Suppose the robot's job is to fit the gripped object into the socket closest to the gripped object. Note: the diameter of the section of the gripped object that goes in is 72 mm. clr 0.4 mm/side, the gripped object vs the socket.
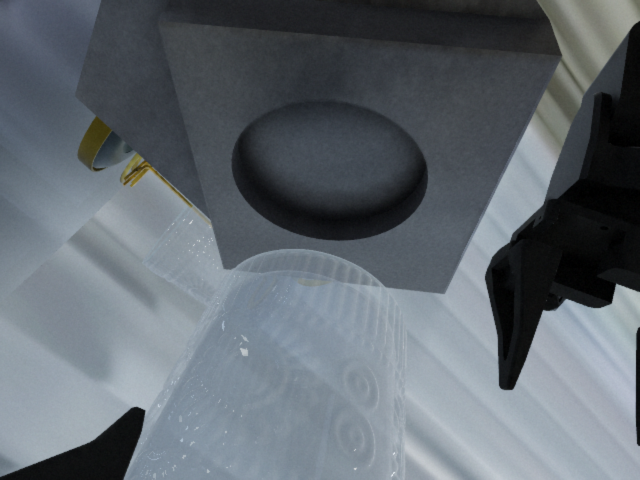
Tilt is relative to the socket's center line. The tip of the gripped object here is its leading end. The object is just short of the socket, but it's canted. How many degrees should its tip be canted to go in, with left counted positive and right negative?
+6°

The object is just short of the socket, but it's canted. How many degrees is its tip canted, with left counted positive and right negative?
-6°

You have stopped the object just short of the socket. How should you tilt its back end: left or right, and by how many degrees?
Right, 6°

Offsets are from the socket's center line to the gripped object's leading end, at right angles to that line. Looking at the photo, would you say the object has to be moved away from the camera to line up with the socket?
No

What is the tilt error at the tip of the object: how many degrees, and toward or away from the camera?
12° away from the camera

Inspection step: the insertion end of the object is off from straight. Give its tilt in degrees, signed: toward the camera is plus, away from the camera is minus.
-12°
